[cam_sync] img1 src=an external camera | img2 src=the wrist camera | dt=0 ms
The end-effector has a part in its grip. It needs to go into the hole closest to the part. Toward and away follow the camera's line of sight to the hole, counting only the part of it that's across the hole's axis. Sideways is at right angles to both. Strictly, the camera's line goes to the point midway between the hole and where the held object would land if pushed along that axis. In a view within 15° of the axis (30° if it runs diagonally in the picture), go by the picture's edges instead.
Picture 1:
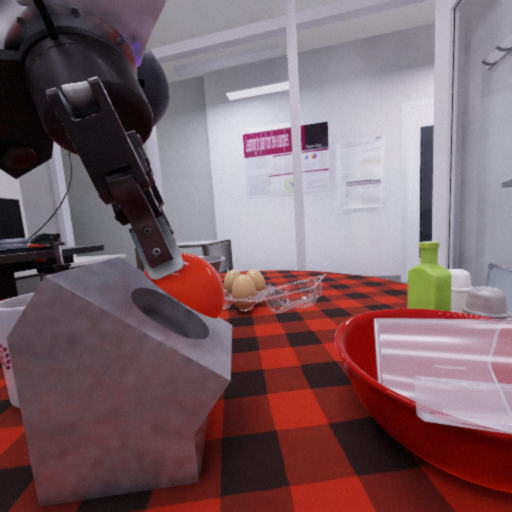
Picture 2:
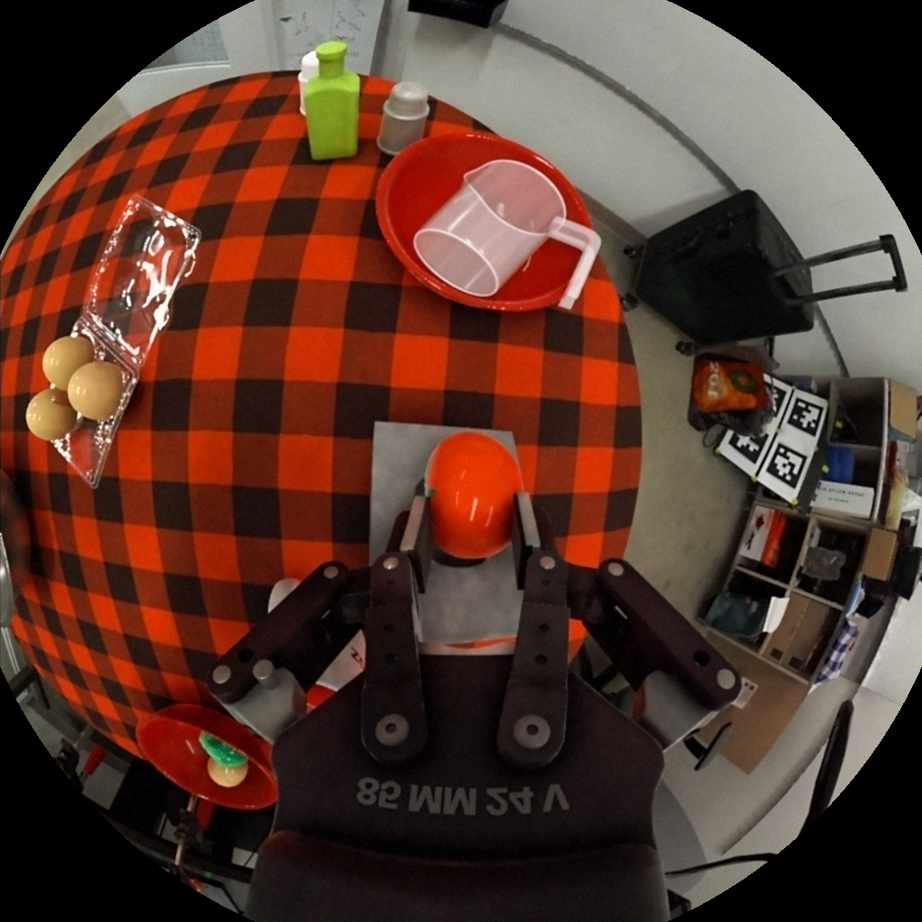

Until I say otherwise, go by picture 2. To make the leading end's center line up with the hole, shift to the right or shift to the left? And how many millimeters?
2.3 mm left
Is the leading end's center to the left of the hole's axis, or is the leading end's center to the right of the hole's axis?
Right
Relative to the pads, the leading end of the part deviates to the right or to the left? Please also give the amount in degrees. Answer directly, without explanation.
10° left
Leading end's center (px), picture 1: (181, 294)
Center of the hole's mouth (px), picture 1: (172, 313)
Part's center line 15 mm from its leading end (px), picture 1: (194, 277)
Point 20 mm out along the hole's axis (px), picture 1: (187, 290)
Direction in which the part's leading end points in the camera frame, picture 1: [-0.56, 0.82, -0.08]
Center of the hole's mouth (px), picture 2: (459, 507)
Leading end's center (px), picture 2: (472, 496)
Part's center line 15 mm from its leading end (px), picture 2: (477, 479)
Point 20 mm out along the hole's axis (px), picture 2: (470, 489)
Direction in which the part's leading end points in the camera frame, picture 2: [-0.12, 0.55, 0.82]
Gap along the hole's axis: 15.6 mm
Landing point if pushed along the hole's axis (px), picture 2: (463, 510)
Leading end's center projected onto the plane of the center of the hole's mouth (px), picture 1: (169, 312)
